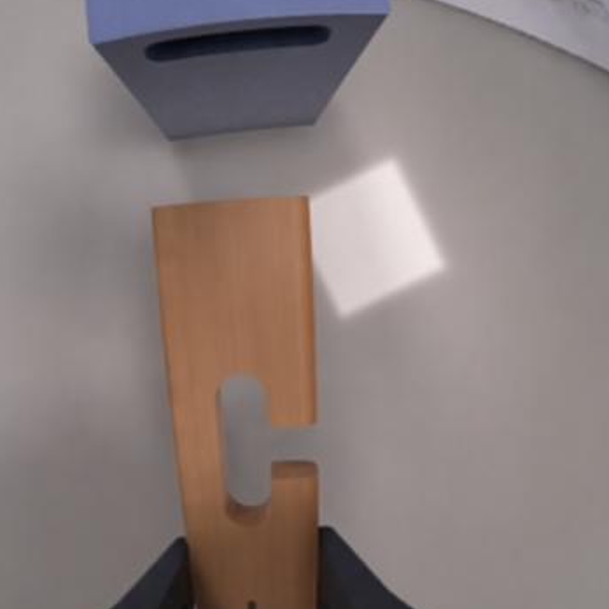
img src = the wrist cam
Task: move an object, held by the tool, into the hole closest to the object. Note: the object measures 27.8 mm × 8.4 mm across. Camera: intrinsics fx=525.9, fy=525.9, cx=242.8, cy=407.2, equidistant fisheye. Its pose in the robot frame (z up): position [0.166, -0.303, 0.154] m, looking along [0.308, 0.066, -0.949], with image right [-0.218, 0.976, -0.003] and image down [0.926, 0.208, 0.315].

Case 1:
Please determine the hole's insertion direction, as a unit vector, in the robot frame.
[-0.94, -0.33, 0.00]

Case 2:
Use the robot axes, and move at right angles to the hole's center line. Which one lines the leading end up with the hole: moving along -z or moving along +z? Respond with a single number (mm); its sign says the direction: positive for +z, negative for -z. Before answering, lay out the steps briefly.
Move right ≈ 4.7 mm, along [-0.33, 0.94, 0.01]
Move to the far side ≈ -14.1 mm, along [0.00, 0.00, -1.00]
z: 4.7 × 0.01 + -14.1 × -1.0 = 14.1 mm
Answer: 14.1

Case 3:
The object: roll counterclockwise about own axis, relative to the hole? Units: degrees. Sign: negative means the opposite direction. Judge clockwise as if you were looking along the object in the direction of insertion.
5

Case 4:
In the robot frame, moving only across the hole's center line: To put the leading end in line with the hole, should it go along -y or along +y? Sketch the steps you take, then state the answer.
Move right ≈ 4.7 mm, along [-0.33, 0.94, 0.01]
Move to the far side ≈ -14.1 mm, along [0.00, 0.00, -1.00]
y: 4.7 × 0.94 + -14.1 × 0.0 = 4.4 mm
Answer: +y

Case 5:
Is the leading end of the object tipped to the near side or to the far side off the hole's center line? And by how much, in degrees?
0 degrees

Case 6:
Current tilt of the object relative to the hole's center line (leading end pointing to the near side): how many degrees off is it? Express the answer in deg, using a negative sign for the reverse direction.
0

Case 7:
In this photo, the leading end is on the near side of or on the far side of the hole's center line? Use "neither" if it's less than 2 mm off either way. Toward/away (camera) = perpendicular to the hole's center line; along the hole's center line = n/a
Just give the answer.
far side

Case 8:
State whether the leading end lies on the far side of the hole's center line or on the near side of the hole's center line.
far side

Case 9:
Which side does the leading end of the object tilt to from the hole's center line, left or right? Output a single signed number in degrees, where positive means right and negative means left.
3

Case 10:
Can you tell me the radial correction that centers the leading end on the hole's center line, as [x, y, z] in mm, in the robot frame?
[-1.5, 4.4, 14.1]

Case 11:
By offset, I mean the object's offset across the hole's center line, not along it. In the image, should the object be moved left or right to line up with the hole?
Right
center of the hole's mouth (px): [237, 41]
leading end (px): [229, 201]
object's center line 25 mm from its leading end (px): [238, 339]
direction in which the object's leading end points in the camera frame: [-0.06, -0.95, -0.31]
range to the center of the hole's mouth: 8.6 cm

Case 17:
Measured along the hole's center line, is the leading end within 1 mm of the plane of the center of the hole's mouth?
no
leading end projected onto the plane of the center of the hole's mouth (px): [212, 72]
